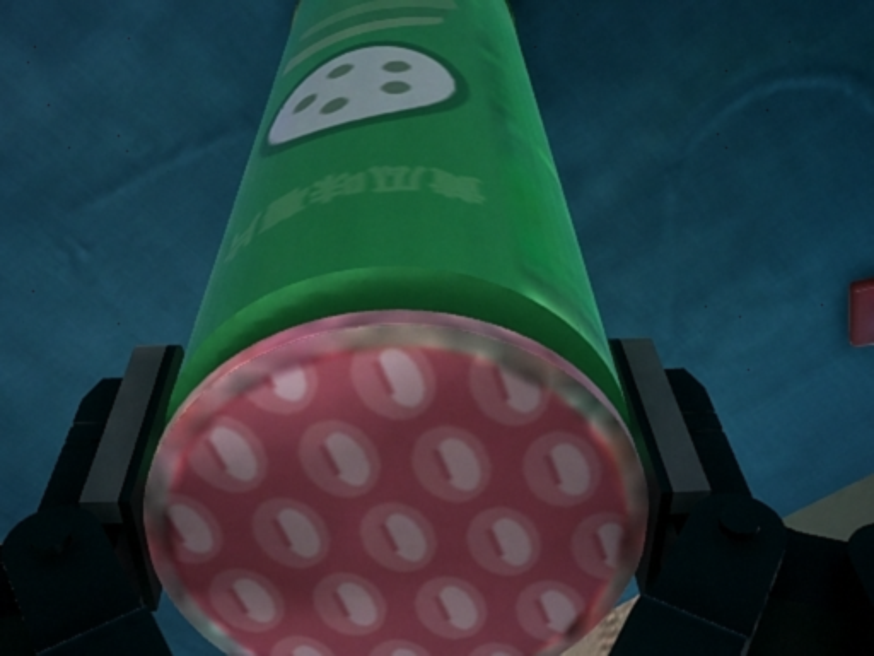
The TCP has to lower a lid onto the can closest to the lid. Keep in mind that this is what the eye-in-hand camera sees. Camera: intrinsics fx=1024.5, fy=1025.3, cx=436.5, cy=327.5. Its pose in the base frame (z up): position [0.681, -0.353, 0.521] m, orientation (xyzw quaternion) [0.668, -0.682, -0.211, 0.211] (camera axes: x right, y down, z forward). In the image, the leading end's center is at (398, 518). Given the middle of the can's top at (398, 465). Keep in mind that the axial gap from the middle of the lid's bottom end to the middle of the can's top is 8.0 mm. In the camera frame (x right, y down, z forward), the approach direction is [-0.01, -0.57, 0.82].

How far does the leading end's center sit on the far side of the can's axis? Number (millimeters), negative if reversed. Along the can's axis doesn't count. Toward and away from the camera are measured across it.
2.9
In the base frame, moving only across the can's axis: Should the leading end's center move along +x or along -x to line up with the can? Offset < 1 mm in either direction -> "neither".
+x
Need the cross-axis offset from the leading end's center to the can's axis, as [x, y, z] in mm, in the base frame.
[2.9, 0.0, 0.0]
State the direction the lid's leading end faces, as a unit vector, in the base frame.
[-0.05, 0.03, -1.00]
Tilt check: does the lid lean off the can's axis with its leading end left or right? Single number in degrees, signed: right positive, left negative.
-1
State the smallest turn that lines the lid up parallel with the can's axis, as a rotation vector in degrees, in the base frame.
[-1, -3, 0]
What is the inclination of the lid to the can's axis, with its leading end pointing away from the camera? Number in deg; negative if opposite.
3
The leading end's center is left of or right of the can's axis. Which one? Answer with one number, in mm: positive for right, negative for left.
0.2
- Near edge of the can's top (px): (405, 265)
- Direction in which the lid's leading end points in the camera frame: [-0.03, -0.53, 0.85]
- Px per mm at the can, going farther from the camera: 5.1
